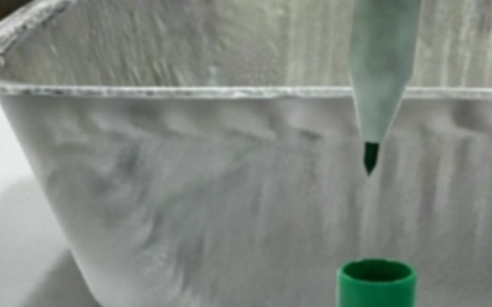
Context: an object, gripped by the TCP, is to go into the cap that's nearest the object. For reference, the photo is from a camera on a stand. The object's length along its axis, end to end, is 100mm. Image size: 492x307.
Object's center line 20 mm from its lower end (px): (385, 24)

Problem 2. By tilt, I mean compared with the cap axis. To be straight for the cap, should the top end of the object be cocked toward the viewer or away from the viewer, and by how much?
Toward the viewer, 3°

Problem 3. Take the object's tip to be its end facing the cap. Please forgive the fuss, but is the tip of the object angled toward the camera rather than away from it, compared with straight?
Yes

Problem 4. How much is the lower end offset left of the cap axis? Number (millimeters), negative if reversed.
1

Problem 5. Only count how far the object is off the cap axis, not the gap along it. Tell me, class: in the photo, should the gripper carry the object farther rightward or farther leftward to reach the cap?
It should carry it farther rightward.
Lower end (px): (368, 178)

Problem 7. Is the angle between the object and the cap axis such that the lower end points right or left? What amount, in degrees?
Left, 5 degrees

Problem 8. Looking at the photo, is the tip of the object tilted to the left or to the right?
To the left.
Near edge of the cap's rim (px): (377, 282)
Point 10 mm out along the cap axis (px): (379, 199)
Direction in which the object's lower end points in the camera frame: [-0.11, 0.94, 0.31]
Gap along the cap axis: 13 mm
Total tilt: 5 degrees
